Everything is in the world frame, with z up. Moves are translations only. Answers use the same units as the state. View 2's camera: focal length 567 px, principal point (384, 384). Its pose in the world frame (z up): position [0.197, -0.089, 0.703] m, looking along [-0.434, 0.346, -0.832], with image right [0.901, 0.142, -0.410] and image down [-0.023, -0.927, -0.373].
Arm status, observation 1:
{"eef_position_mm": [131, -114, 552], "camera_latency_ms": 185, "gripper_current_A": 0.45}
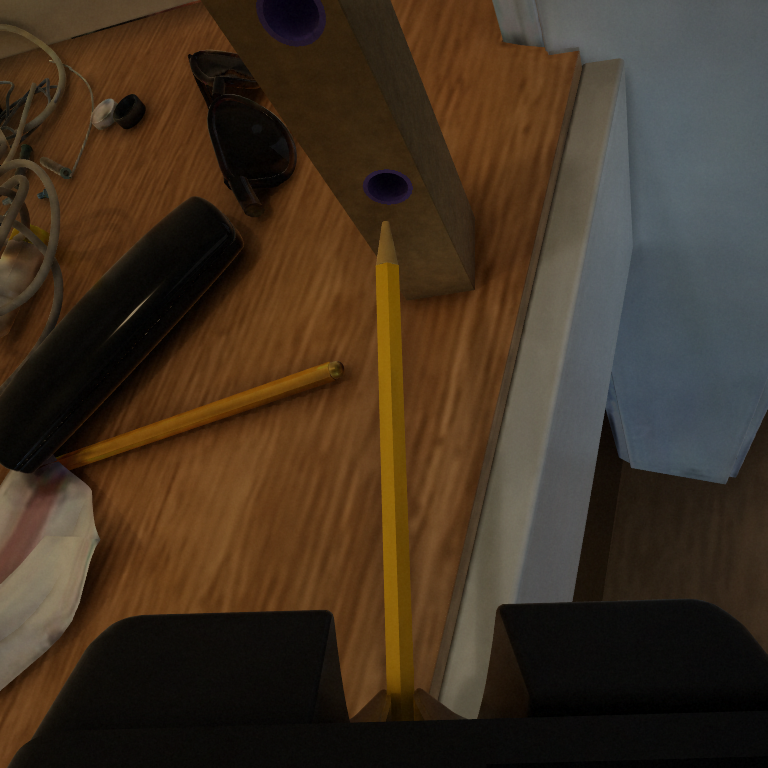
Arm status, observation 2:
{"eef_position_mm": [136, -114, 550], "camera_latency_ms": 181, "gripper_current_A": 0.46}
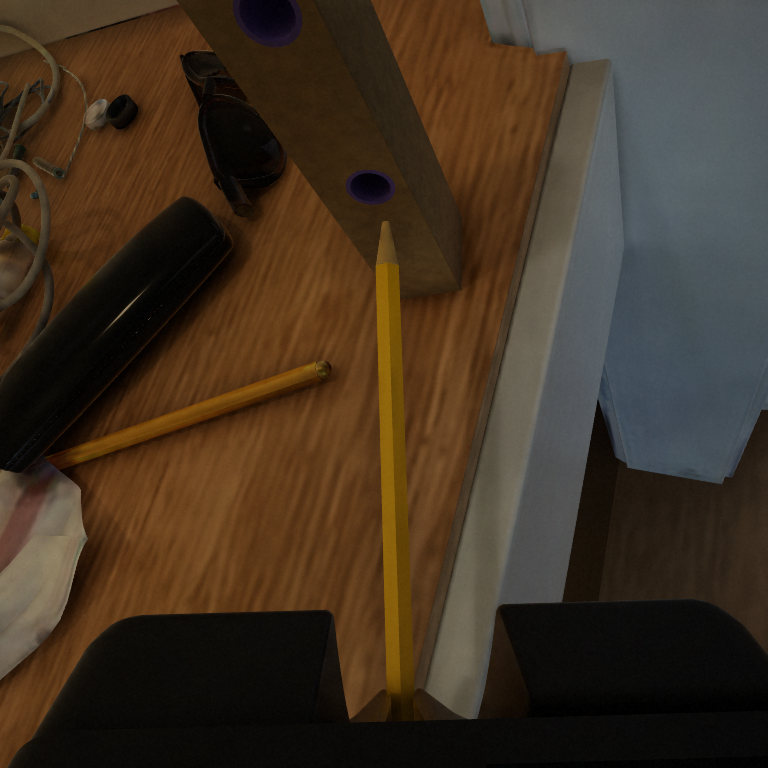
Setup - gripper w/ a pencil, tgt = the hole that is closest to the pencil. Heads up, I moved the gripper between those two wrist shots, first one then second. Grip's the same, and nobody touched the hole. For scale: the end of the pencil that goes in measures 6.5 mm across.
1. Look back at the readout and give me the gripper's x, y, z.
[136, -114, 550]
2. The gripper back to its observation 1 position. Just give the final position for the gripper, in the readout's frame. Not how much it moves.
[131, -114, 552]
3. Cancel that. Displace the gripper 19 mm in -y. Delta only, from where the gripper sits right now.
[0, -19, 0]
